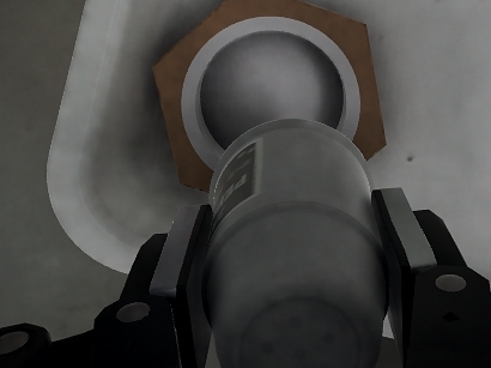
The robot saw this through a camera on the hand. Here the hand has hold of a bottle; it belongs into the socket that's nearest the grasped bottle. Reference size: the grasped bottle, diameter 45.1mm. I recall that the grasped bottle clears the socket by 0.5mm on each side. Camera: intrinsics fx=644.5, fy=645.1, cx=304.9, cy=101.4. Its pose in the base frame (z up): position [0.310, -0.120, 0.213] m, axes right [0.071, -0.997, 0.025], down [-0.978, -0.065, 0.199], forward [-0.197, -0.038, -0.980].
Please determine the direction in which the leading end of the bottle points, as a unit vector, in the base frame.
[0.01, 0.01, -1.00]
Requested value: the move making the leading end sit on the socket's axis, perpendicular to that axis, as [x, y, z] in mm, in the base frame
[19.9, 7.7, 0.0]
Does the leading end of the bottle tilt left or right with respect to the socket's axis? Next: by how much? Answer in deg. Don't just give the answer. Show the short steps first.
Leading end at [292, 197]
50 mm back along its center line: [296, 285]
If it were straight, that would be at [293, 283]
The difference has a component of 2.5 px right
At about 5.03 px/mm, that's 2.5 / 5.03 = 0.5 mm
Its back end leans asin(0.5 / 50) = 1° that way, so its leading end points left
Answer: Left, 1°
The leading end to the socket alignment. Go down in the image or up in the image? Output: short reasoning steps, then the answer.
Leading end at [292, 197], socket at [271, 106]
Gap along the axis ≈ 24.0 mm
Pushed straight in, it lands at [292, 170]
Its miss has a component of 64.4 px down in the image
Scale that way ≈ 3.15 px/mm
Offset = 64.4 / 3.15 = 20.4 mm
Answer: Up
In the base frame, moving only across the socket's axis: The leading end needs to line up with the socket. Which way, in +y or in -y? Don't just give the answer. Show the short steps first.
Move right ≈ -6.3 mm, along [0.07, -1.00, 0.00]
Move down in the image ≈ -20.4 mm, along [-1.00, -0.07, 0.00]
y: -6.3 × -1.0 + -20.4 × -0.07 = 7.7 mm
Answer: +y
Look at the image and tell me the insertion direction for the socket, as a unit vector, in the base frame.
[0.00, 0.00, -1.00]
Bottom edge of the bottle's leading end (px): [292, 273]
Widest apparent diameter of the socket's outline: 151 px
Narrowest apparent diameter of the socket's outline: 147 px
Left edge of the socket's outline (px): [195, 106]
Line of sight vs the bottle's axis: 20°
